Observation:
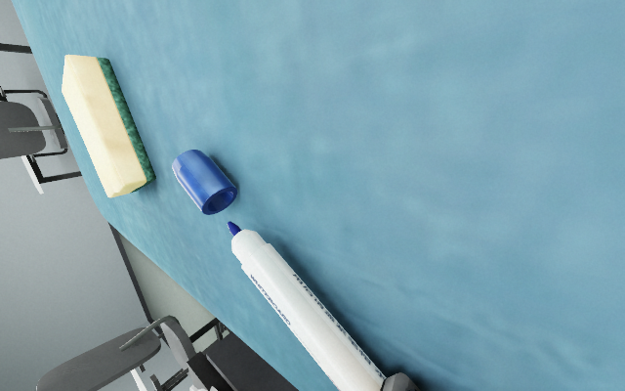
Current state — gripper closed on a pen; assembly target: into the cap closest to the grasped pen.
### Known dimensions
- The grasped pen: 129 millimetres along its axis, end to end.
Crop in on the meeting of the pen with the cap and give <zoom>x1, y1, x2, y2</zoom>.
<zoom>170, 160, 290, 280</zoom>
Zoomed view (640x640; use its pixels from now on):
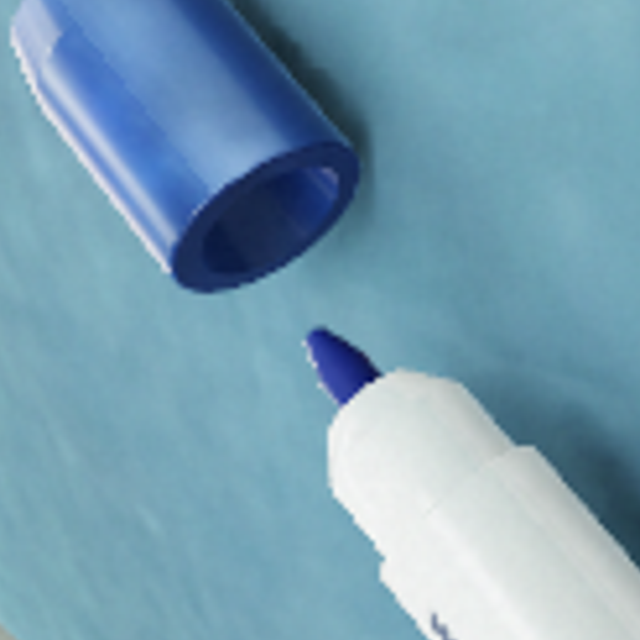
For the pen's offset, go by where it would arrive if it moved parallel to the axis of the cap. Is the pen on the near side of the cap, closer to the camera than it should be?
Yes
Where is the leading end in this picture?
(314, 334)
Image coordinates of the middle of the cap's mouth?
(271, 221)
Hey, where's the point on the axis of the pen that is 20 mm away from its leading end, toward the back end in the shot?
(459, 509)
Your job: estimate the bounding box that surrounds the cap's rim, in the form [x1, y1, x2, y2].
[200, 166, 337, 274]
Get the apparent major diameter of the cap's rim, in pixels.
159
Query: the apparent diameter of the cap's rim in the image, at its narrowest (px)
71
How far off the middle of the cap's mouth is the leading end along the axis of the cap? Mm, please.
12 mm
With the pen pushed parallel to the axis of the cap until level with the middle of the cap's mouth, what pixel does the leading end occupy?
(235, 234)
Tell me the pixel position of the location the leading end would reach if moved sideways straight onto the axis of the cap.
(350, 318)
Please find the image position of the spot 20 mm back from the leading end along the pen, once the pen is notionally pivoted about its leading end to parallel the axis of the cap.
(455, 512)
